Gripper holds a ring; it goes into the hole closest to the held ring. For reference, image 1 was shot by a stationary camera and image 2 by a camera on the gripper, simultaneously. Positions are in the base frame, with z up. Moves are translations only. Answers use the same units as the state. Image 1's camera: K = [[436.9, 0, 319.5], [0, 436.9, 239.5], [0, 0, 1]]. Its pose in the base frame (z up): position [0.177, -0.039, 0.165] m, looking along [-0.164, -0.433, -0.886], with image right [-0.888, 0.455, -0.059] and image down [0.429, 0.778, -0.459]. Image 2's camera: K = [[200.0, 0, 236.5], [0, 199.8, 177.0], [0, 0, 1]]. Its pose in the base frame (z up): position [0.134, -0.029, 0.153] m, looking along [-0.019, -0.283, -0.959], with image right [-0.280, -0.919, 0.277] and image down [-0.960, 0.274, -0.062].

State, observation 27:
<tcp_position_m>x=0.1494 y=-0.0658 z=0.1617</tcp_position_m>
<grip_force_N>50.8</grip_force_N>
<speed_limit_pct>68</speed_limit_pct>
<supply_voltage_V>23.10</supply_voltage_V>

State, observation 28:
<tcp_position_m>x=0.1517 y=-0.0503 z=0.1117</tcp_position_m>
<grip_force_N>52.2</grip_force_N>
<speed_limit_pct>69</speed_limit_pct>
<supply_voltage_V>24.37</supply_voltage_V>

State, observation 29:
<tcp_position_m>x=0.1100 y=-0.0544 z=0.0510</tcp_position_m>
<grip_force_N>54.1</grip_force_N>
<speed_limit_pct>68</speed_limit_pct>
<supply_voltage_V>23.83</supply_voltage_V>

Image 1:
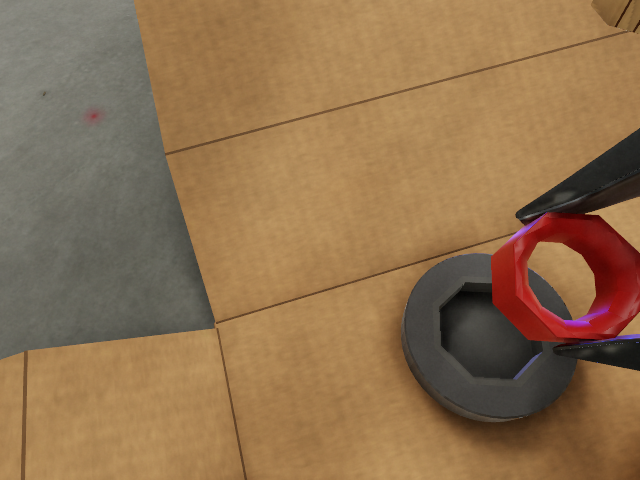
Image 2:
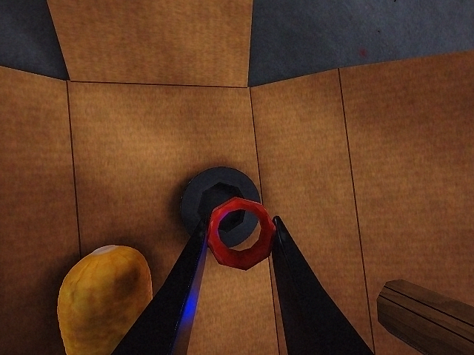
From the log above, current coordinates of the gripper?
x=0.1100 y=-0.0544 z=0.0510

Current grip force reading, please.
54.1 N

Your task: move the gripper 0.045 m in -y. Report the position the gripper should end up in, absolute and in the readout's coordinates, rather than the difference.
x=0.1100 y=-0.0994 z=0.0510
